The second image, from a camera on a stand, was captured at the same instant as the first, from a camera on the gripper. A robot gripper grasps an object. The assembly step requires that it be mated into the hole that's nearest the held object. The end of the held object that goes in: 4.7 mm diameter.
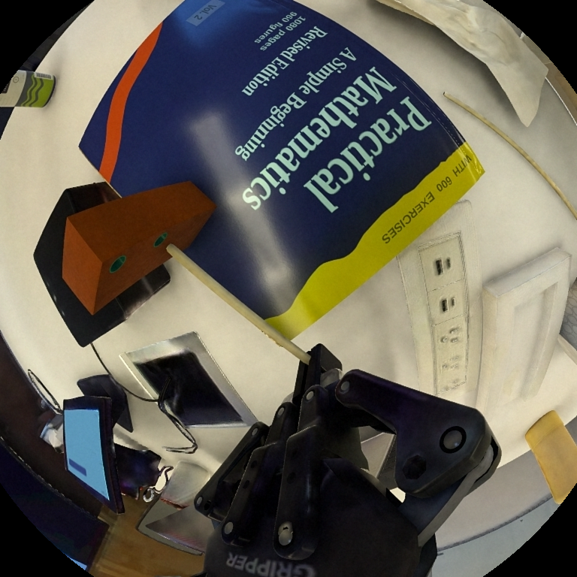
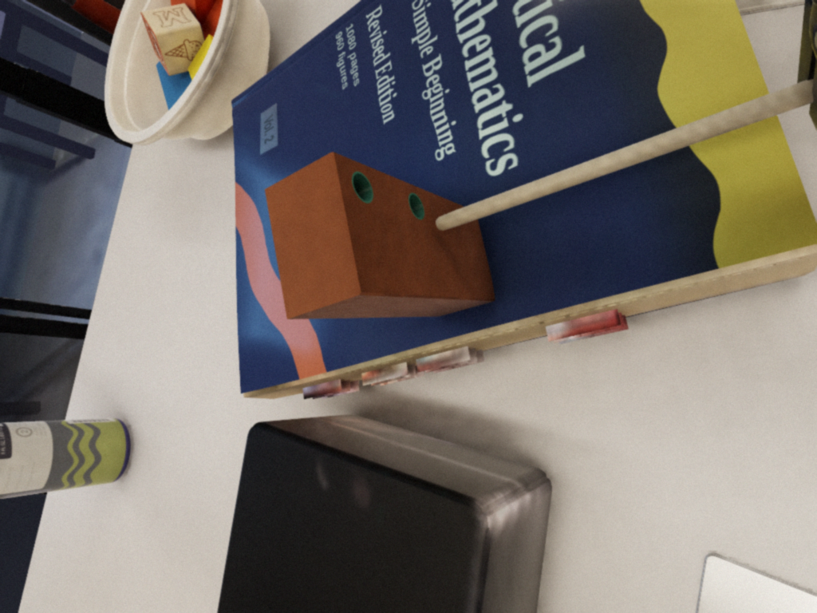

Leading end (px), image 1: (168,246)
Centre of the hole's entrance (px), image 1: (160,239)
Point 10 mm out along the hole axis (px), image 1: (175,254)
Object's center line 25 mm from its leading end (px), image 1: (207,280)
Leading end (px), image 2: (438,224)
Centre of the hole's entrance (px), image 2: (416,206)
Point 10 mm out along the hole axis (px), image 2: (445,193)
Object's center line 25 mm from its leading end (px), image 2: (517,196)
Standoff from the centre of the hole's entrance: 2.3 mm
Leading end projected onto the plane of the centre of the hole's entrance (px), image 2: (431,227)
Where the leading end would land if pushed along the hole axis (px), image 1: (165,243)
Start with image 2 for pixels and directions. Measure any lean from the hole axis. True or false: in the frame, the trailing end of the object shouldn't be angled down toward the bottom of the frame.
True
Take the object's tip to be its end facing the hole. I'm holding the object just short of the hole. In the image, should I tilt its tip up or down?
Down
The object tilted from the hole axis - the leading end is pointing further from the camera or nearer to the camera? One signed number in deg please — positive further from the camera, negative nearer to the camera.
-4
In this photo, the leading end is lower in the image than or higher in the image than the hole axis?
Lower
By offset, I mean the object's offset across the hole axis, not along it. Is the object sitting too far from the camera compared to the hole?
Yes
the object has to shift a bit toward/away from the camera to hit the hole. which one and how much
toward, 4.5 mm
